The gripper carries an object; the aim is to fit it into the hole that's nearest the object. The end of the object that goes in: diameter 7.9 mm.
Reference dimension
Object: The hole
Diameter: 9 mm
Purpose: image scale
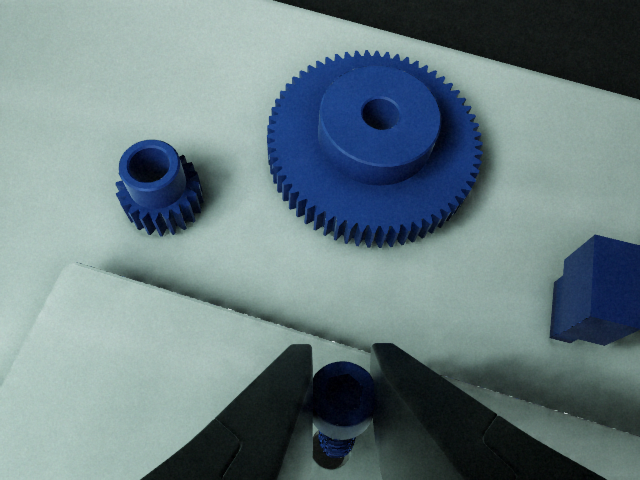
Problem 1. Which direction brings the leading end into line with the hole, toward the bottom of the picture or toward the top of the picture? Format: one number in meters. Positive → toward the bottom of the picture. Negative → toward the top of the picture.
0.0014

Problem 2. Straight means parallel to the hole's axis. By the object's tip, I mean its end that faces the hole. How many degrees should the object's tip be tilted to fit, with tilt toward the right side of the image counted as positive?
-2°

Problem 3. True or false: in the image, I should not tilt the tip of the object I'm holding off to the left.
False

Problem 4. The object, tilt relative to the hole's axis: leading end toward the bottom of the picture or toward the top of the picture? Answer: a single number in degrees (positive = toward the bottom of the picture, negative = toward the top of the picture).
12

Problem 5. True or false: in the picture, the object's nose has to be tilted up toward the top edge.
True
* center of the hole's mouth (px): [331, 447]
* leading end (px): [336, 439]
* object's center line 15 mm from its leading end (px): [339, 416]
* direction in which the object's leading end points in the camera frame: [-0.02, 0.59, 0.81]
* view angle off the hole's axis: 6°

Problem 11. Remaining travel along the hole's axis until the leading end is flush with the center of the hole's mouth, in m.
Unclear from nearly end-on: probably 0.0000 to 0.0060 m. A look from the side would help.
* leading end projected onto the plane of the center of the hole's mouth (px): [335, 440]
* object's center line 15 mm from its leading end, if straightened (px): [342, 433]
